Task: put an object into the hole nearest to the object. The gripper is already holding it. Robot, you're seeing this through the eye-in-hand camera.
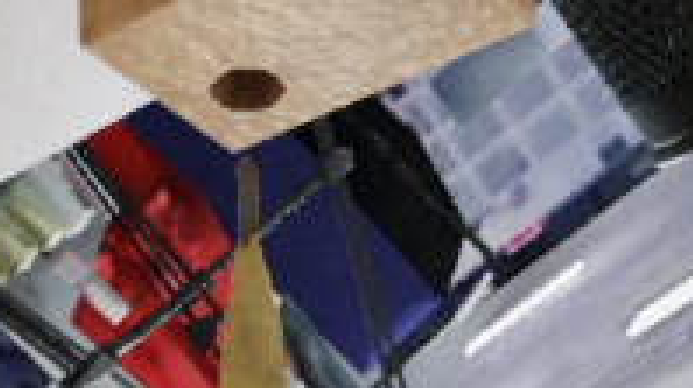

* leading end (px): (246, 156)
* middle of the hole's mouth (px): (247, 90)
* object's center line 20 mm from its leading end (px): (252, 342)
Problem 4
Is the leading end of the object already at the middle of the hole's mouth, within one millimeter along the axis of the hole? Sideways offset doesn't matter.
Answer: no
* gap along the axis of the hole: 8.5 mm
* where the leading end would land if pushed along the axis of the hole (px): (243, 81)
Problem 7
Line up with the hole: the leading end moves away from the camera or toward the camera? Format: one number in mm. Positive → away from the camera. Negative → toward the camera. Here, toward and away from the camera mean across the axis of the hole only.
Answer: 1.7
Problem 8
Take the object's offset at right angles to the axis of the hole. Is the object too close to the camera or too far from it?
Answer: Too close
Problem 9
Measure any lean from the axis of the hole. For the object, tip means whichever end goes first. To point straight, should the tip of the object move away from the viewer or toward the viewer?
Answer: away
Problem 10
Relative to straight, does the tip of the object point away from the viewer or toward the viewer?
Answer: toward
